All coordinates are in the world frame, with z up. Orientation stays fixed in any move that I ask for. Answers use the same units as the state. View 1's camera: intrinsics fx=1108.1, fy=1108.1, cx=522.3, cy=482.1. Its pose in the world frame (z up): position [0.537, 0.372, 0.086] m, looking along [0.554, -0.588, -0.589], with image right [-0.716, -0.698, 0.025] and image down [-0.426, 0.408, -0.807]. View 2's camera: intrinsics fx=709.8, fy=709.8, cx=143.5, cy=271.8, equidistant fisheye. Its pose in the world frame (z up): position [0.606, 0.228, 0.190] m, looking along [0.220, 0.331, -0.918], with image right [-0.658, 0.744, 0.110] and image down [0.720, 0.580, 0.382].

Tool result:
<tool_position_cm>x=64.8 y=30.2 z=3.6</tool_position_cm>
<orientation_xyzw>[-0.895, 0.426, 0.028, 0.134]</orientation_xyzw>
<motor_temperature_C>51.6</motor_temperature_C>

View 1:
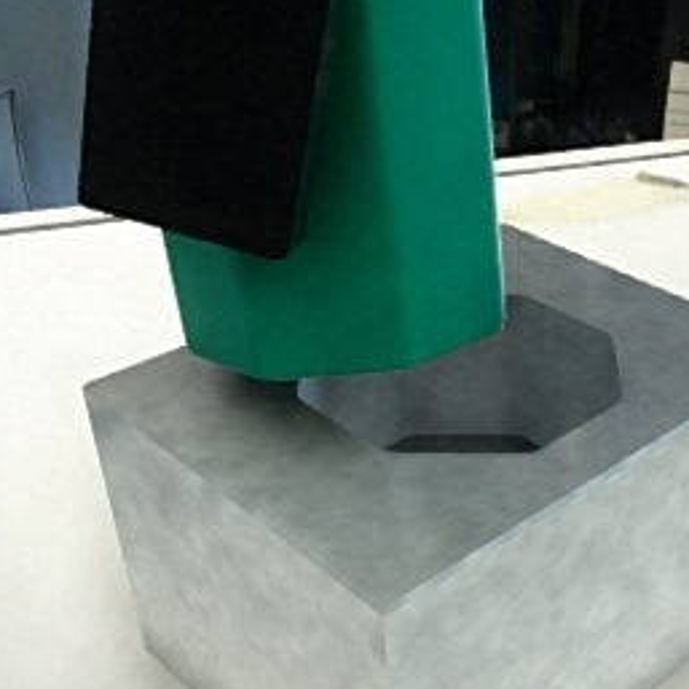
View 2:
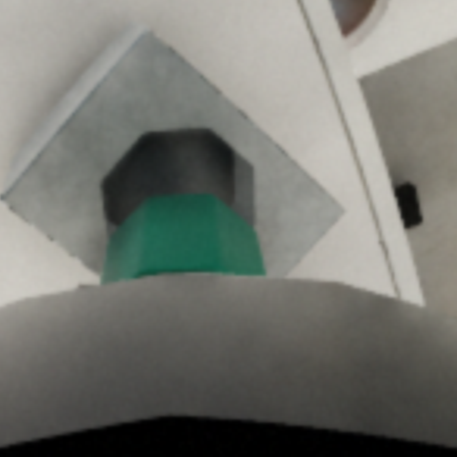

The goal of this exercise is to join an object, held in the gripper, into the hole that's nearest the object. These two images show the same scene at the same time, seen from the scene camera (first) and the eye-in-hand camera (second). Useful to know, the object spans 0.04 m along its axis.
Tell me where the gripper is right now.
x=64.8 y=30.2 z=3.6
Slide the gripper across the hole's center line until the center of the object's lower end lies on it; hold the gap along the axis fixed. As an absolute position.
x=63.8 y=29.3 z=3.6
